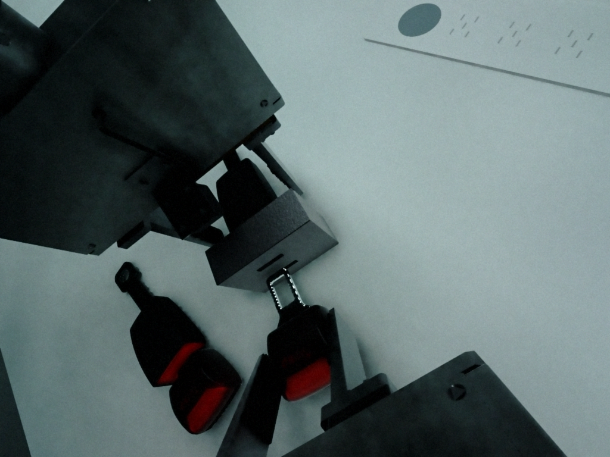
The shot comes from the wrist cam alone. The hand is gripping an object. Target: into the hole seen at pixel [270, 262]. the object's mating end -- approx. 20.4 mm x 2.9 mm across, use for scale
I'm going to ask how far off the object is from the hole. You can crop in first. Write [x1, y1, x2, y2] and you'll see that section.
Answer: [190, 240, 330, 380]
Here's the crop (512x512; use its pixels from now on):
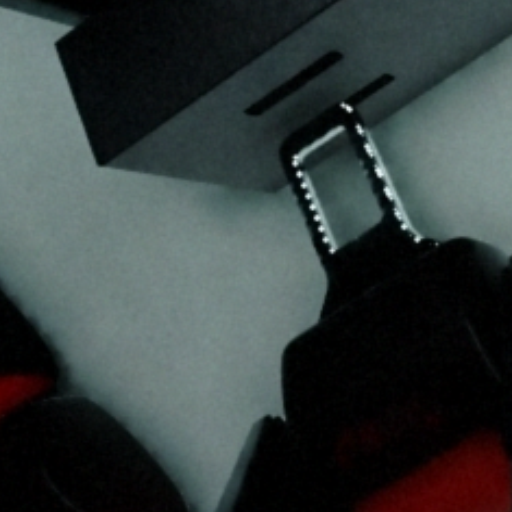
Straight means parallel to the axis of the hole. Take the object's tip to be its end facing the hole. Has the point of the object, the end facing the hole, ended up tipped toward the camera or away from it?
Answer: Away from it
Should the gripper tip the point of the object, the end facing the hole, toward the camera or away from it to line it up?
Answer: Toward the camera
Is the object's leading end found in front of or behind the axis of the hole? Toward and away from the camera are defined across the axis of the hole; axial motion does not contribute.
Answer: behind
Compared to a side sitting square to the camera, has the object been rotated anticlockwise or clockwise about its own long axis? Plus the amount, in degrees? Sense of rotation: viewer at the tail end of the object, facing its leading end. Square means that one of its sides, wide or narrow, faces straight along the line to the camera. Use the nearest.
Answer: 23° anticlockwise
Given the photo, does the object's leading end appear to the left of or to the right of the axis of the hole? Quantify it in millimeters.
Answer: 0.3 mm right
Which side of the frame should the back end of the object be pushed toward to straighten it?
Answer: Right
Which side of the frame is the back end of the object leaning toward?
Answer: Left
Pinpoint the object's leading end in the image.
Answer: (313, 121)
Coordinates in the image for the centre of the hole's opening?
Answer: (293, 84)
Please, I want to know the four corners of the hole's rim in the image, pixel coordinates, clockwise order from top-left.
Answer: (241, 112), (332, 49), (346, 55), (257, 116)
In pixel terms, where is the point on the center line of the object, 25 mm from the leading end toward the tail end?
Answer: (355, 221)
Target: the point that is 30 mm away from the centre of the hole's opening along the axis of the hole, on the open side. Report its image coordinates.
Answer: (354, 213)
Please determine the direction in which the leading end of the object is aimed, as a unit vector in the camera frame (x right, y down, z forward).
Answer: [-0.40, -0.74, 0.53]
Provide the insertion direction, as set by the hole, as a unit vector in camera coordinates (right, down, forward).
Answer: [-0.44, -0.78, 0.45]
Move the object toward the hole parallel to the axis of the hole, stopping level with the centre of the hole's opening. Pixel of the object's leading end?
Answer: (307, 109)
